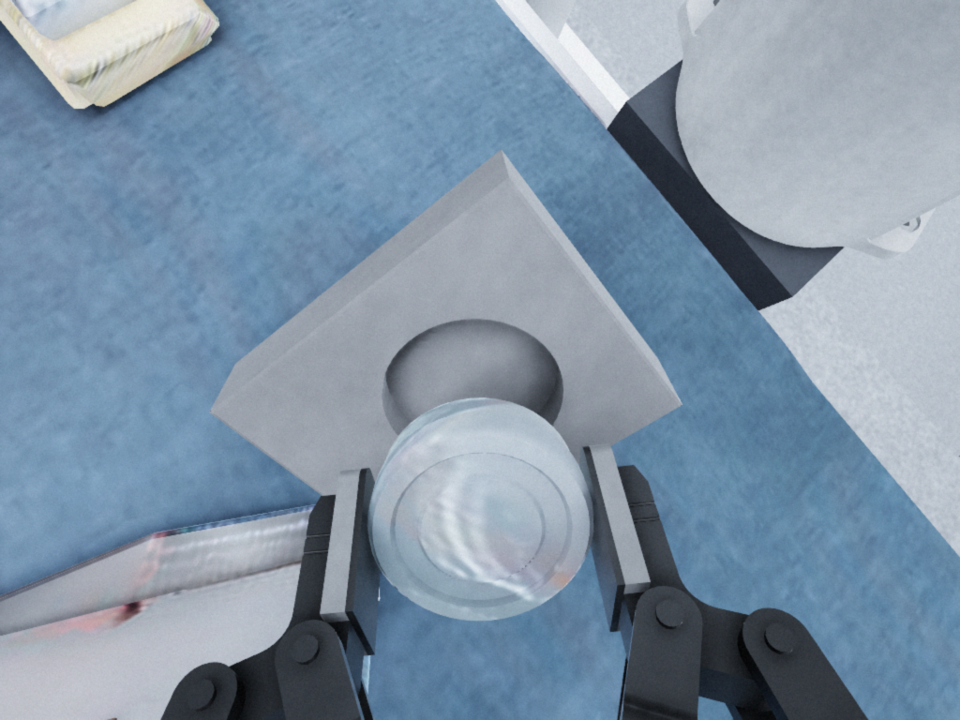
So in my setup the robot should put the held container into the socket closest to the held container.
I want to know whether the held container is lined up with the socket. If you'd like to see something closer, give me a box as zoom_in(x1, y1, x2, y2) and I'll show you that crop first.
zoom_in(250, 210, 690, 650)
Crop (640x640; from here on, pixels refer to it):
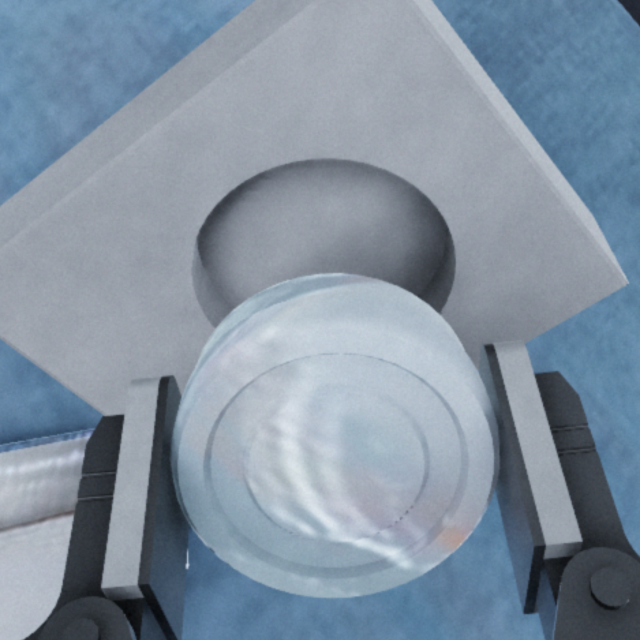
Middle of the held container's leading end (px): (332, 398)
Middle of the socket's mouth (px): (324, 273)
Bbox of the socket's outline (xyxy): [191, 158, 454, 371]
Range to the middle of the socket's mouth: 19.1 cm
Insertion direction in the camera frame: [-0.04, -0.55, 0.84]
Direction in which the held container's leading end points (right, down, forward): [-0.03, -0.33, 0.94]
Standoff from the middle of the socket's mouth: 37.2 mm
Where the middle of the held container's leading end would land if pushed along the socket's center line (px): (325, 275)
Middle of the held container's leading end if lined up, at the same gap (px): (331, 396)
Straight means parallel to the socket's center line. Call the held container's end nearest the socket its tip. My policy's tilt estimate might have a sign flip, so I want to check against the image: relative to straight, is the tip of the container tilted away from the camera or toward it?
The tip is tilted away from the camera.
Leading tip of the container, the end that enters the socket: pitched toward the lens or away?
Away
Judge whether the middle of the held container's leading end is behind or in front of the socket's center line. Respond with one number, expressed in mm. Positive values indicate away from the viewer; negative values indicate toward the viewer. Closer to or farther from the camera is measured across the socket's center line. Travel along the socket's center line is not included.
+0.5
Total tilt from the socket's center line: 14°
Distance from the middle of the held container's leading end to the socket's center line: 0.6 mm
